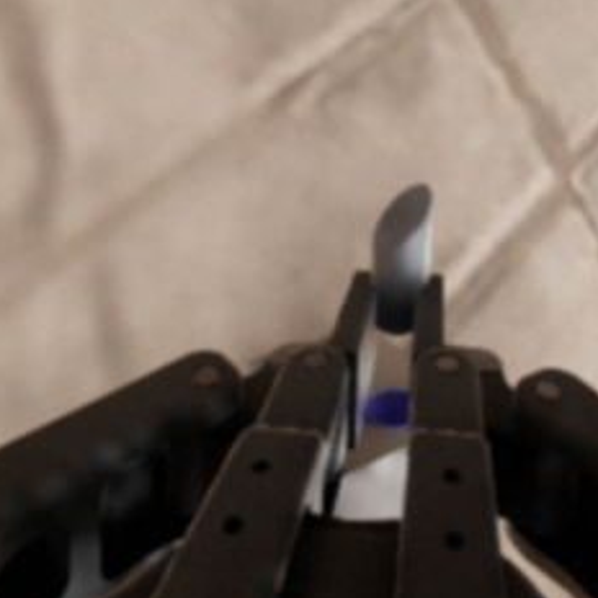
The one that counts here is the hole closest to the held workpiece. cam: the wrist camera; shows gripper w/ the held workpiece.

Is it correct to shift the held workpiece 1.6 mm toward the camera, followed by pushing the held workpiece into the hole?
Not yet. That move goes the wrong way. Tilt the held workpiece's rear end 10° away from the camera, pivoting on its leading end. Shift the held workpiece 1.6 mm away from the camera. Then guide it straight in.
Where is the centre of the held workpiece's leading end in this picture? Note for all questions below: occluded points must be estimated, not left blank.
(397, 322)
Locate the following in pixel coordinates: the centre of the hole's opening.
(395, 407)
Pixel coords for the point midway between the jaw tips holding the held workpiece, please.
(398, 308)
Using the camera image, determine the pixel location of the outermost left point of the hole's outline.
(365, 407)
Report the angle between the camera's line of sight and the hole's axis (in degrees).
59°
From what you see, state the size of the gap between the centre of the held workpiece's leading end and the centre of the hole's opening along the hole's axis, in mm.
23.1 mm
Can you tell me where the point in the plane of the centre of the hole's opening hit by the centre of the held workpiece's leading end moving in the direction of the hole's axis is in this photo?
(393, 411)
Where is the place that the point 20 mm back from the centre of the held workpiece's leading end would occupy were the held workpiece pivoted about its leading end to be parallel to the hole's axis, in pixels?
(400, 245)
